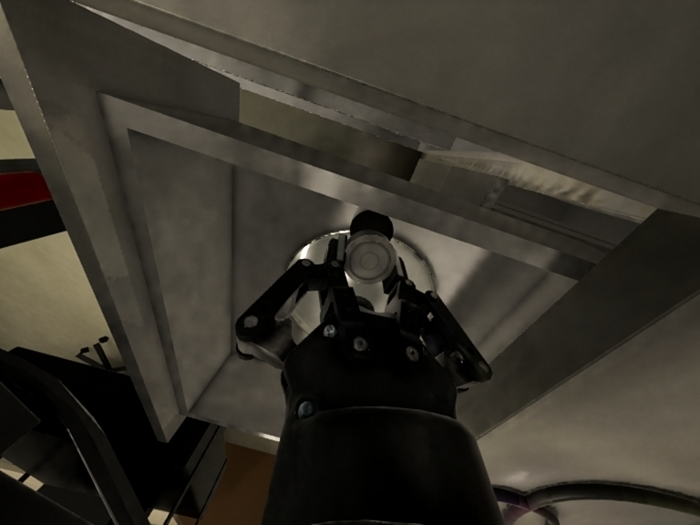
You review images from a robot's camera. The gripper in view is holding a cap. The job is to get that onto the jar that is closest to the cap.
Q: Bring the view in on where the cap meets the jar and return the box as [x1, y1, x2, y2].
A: [310, 170, 430, 290]
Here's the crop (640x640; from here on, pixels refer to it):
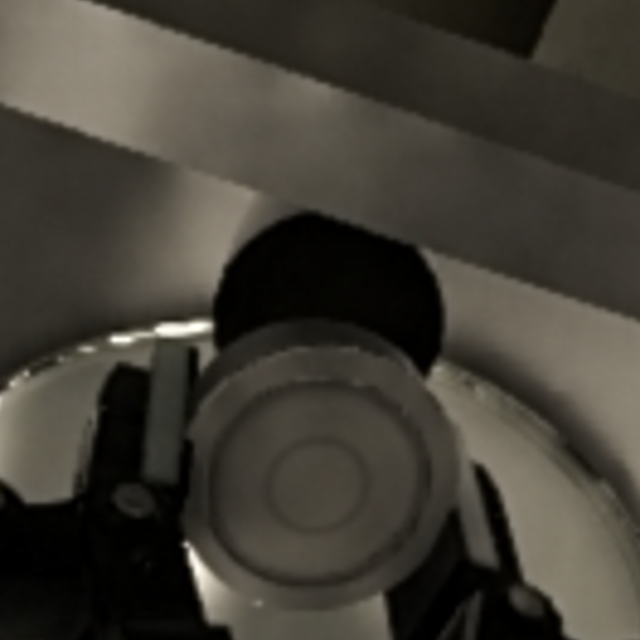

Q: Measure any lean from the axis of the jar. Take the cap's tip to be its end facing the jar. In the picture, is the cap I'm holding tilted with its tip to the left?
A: Yes

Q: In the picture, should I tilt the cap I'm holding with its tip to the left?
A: No

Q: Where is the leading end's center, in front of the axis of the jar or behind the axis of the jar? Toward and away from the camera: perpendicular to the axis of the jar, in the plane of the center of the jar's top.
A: Behind

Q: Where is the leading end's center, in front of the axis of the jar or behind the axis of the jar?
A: Behind
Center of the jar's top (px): (326, 327)
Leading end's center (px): (305, 450)
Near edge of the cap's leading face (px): (312, 319)
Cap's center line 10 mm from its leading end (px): (314, 478)
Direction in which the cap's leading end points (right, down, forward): [-0.06, -0.43, 0.90]
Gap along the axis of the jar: 33 mm
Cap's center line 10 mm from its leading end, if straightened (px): (302, 482)
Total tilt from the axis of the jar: 10 degrees
